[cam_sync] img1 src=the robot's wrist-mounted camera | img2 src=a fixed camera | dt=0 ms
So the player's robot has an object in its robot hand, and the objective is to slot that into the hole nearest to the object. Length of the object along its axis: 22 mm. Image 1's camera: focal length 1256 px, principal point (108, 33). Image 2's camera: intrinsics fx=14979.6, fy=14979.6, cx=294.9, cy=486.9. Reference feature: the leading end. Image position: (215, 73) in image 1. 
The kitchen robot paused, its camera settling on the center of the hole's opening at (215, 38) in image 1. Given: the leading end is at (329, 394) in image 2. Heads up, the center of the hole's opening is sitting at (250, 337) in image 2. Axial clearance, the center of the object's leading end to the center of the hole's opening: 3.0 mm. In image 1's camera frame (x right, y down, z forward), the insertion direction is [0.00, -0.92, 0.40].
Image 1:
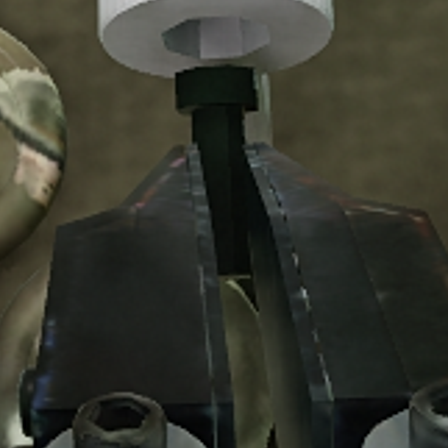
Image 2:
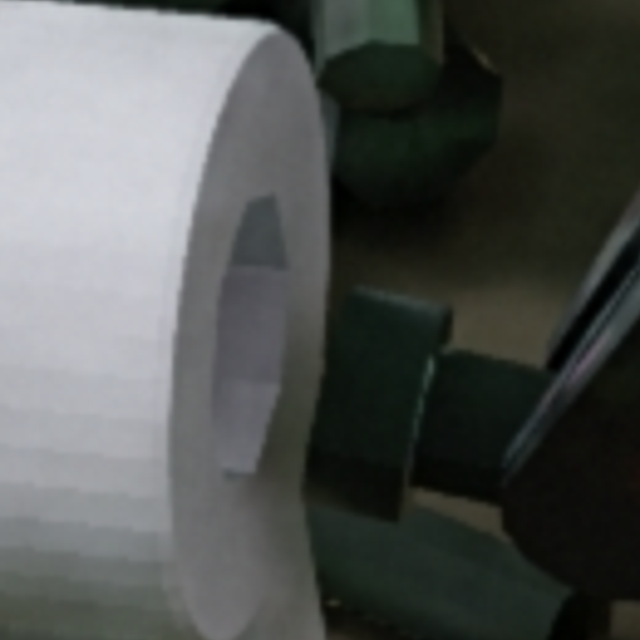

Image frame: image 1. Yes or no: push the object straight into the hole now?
No. Swing the object's tail end 10° to the near side, pivoting on its leading end. Shift the object 2.6 mm to the near side. Then push it straight in.
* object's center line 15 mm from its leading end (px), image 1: (223, 213)
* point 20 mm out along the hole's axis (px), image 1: (223, 220)
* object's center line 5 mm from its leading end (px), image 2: (451, 421)
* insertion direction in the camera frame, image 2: [-0.97, -0.10, 0.24]
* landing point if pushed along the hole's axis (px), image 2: (255, 386)
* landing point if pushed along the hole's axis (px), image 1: (214, 47)
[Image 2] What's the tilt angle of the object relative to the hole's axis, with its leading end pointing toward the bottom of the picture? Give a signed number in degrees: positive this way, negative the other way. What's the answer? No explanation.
-7
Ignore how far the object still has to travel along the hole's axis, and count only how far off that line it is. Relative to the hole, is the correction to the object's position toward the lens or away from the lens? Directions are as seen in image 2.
Toward the lens
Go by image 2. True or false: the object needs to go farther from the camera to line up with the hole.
False
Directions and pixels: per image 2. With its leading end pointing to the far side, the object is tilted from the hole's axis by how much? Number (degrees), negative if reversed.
-8
